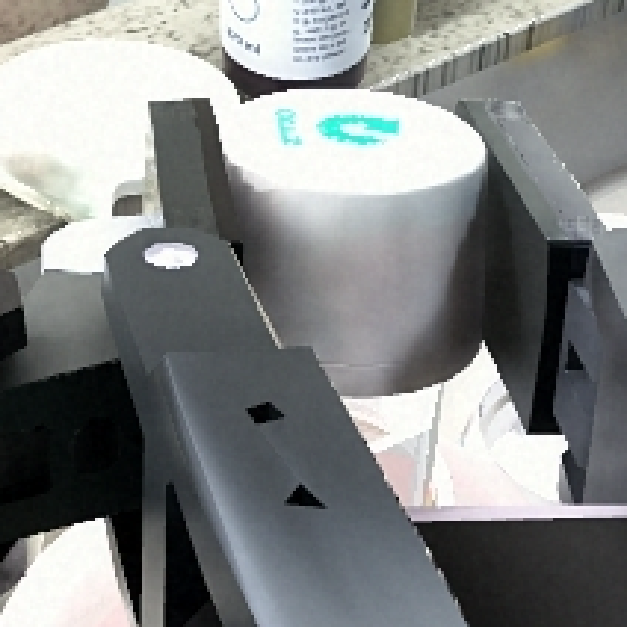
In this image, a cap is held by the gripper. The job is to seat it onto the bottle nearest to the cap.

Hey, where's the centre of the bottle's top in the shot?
(332, 367)
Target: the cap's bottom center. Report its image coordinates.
(338, 320)
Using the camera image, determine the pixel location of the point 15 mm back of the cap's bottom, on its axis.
(346, 201)
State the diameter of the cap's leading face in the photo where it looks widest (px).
287
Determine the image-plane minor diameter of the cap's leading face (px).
143
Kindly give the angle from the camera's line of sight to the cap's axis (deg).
60
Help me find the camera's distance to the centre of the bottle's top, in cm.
17.5 cm
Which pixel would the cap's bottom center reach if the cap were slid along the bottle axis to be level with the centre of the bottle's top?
(335, 371)
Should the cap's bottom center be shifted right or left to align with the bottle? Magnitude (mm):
0 mm
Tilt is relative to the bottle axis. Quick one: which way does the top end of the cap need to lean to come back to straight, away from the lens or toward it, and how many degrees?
Toward the lens, 17°
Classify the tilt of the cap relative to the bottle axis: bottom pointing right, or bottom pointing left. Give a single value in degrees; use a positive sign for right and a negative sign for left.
0
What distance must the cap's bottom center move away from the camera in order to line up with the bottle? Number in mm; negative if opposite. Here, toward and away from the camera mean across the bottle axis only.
1
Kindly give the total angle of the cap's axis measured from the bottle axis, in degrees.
17
